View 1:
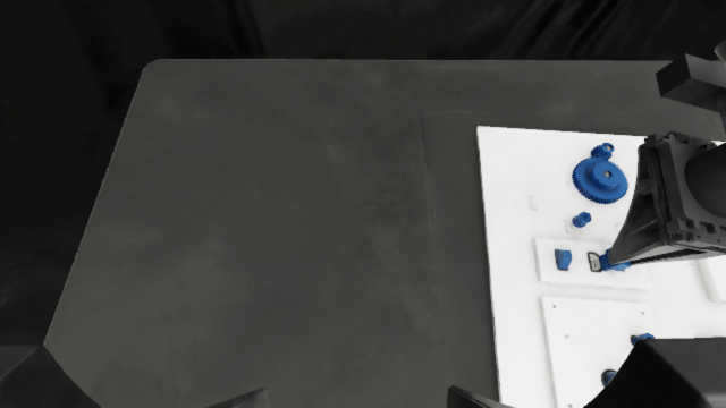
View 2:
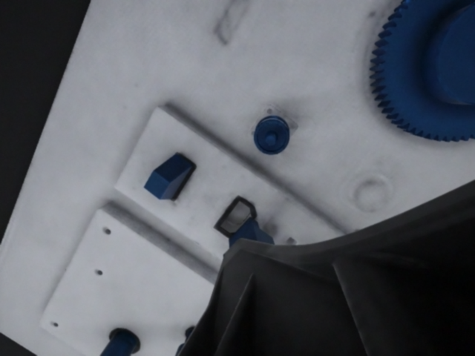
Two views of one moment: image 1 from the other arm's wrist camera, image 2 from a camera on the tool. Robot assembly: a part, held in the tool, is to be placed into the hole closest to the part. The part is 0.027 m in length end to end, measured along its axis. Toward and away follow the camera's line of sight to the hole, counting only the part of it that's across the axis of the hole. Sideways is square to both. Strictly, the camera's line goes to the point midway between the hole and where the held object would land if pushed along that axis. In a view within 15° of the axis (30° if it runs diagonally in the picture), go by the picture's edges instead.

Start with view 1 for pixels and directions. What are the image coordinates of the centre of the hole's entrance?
[595, 262]
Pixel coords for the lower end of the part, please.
[603, 264]
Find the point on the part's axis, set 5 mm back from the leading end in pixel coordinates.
[606, 262]
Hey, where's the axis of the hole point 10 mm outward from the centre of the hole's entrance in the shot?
[600, 259]
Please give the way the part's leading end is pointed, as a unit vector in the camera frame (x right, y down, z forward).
[-0.24, 0.48, 0.85]
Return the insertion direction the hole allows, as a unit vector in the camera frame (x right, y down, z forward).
[-0.01, 0.44, 0.90]
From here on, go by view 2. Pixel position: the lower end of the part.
[245, 232]
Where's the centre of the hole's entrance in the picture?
[237, 219]
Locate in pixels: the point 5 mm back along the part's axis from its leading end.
[246, 238]
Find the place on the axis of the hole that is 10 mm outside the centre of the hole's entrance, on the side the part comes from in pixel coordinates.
[234, 229]
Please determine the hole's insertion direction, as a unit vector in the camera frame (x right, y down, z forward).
[0.15, -0.30, 0.94]
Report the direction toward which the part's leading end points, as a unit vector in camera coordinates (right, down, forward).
[-0.07, -0.36, 0.93]
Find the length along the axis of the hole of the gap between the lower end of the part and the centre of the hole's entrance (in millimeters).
2 mm
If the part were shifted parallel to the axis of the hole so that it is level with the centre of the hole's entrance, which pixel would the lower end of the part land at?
[245, 230]
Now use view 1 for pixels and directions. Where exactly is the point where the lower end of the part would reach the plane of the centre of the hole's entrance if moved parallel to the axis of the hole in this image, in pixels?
[602, 264]
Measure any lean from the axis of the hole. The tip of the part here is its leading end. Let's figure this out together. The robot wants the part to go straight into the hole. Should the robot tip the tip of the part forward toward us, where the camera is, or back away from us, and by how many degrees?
Back away from us, 13 degrees.
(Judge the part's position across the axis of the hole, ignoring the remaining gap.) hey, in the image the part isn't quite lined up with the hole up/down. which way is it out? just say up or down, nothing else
down
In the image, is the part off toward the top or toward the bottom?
Bottom
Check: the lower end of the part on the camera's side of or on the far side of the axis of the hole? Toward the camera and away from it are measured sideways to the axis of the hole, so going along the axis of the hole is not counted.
far side
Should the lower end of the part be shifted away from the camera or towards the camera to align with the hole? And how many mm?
towards, 5 mm
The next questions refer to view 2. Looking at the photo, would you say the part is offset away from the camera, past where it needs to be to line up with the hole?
Yes
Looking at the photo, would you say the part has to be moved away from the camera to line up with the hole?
No
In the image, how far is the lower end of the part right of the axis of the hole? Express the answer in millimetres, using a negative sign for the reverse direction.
6
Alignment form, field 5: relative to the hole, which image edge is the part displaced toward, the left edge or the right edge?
Right edge
